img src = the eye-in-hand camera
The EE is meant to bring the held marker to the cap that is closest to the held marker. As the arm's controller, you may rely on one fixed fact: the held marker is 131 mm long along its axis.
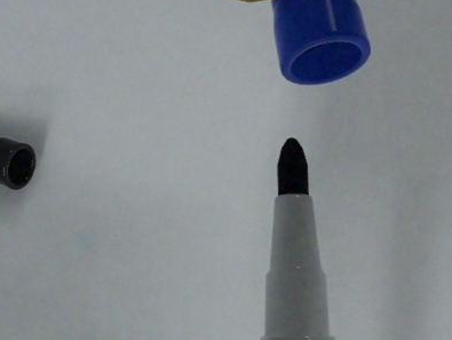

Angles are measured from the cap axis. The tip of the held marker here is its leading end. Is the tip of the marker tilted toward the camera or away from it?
toward
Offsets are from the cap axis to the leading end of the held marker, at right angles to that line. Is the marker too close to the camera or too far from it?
Too close
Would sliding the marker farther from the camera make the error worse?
No
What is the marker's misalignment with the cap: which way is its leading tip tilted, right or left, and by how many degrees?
Right, 11 degrees
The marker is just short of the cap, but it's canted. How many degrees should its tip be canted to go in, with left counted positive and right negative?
+11°
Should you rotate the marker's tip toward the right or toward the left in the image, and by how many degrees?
Toward the left, 11°
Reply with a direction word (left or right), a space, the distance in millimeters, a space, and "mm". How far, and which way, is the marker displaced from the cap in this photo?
left 7 mm
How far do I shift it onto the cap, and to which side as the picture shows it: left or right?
7 mm to the right
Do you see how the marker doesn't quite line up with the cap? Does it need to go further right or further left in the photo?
It needs to go further right.
